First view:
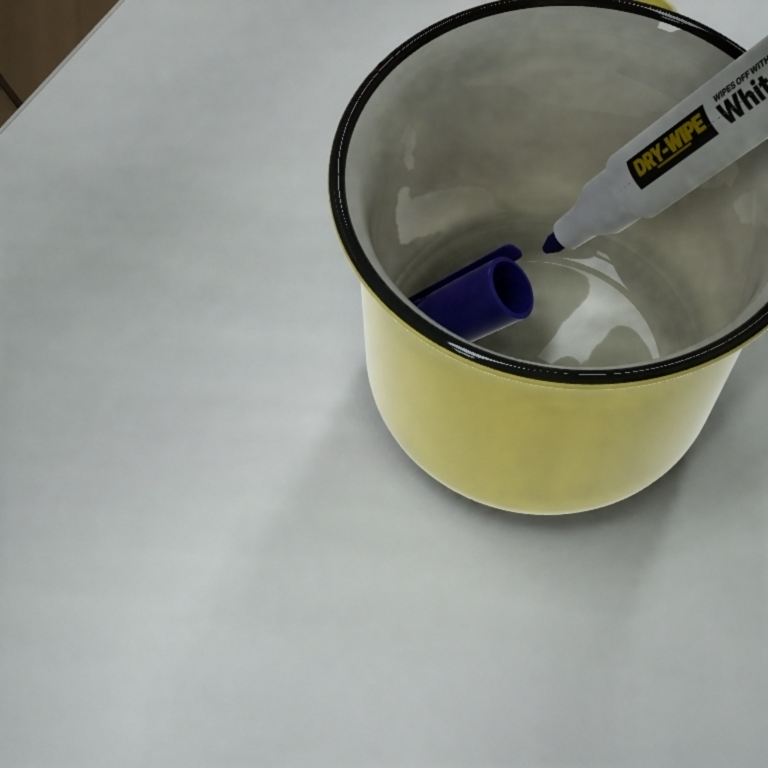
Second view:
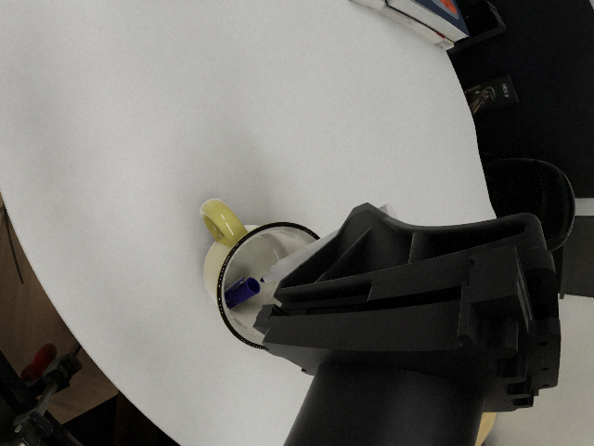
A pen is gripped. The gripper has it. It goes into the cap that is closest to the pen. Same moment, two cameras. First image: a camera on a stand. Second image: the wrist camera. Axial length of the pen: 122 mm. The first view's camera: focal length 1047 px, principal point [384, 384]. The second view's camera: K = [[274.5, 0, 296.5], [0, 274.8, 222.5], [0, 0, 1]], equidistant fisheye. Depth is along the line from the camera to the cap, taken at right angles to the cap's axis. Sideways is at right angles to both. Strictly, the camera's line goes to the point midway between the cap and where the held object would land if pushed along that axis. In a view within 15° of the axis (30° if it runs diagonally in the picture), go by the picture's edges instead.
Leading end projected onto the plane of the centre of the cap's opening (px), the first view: [501, 272]
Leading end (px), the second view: [260, 281]
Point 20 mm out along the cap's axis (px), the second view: [268, 275]
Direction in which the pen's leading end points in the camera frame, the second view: [-0.69, 0.44, 0.58]
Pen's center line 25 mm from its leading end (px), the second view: [280, 271]
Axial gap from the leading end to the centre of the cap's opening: 13.1 mm
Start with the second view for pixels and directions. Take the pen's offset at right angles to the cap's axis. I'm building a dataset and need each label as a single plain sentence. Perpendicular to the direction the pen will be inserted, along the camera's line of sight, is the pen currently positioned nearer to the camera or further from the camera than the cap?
It is positioned nearer to the camera.
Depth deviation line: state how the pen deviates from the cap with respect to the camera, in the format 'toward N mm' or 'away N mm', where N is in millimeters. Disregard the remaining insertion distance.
toward 4.4 mm
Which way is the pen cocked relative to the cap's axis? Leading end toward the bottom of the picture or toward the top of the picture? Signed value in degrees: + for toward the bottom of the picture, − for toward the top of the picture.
-5
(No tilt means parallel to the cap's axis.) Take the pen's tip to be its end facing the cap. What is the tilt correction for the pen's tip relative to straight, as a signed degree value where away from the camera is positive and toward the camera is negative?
-9°
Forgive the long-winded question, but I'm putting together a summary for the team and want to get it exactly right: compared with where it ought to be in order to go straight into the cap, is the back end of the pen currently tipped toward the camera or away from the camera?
Toward
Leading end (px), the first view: [544, 250]
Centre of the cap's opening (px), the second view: [253, 285]
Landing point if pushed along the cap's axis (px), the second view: [250, 287]
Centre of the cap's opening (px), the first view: [512, 287]
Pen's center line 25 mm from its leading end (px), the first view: [621, 194]
